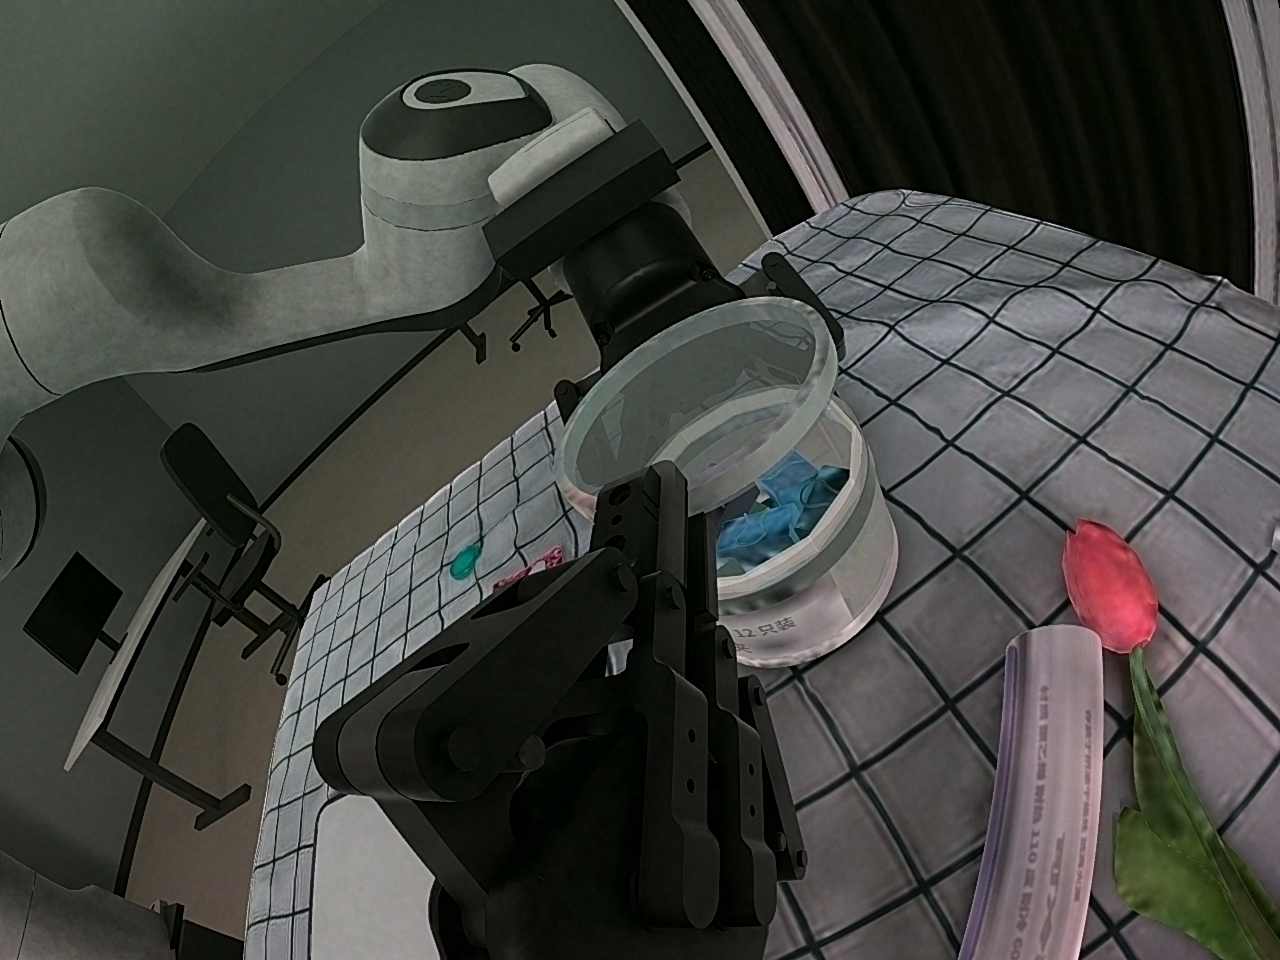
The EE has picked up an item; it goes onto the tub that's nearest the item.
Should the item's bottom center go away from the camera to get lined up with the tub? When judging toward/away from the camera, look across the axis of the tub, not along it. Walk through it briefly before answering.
Bottom at [693, 409], tub at [736, 474]
Gap along the axis ≈ 33.9 mm
Pushed straight on, it lands at [738, 475]
Its miss has a component of 2.2 px towards the camera
Scale that way ≈ 1.68 px/mm
Offset = 2.2 / 1.68 = 1.3 mm
Answer: yes
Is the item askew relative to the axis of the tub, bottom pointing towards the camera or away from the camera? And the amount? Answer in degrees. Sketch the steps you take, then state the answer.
If it were straight, the item would be seen about 60° from end-on
It's seen about 60° from end-on
Its back end leans 60 - 60 = 0°
Answer: 0°
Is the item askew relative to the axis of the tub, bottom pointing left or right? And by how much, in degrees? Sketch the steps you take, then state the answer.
Bottom at [693, 409]
10 mm back along its center line: [678, 386]
If it were straight, that would be at [678, 387]
The difference has a component of 0.5 px right
At about 3.07 px/mm, that's 0.5 / 3.07 = 0.2 mm
Its back end leans asin(0.2 / 10) = 1° that way, so its bottom points left
Answer: left, 1°
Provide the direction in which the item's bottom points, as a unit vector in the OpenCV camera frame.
[0.52, 0.66, 0.54]
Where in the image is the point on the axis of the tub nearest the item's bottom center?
[691, 407]
